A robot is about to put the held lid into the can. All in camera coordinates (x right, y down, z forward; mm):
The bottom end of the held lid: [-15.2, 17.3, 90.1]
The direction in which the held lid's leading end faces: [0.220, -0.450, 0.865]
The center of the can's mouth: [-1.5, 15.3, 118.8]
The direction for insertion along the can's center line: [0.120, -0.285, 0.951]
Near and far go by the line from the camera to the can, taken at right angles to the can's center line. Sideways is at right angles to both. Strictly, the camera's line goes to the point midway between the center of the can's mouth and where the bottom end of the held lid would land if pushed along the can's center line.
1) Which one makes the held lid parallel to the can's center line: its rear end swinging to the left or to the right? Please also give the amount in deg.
right, 1.3°

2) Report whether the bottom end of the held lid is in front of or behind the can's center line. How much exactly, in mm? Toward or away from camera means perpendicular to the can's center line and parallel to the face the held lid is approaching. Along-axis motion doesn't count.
in front, 1.8 mm

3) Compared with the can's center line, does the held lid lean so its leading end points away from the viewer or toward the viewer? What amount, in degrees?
toward, 12.1°

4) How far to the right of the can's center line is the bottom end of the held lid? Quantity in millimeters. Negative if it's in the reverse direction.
-11.9
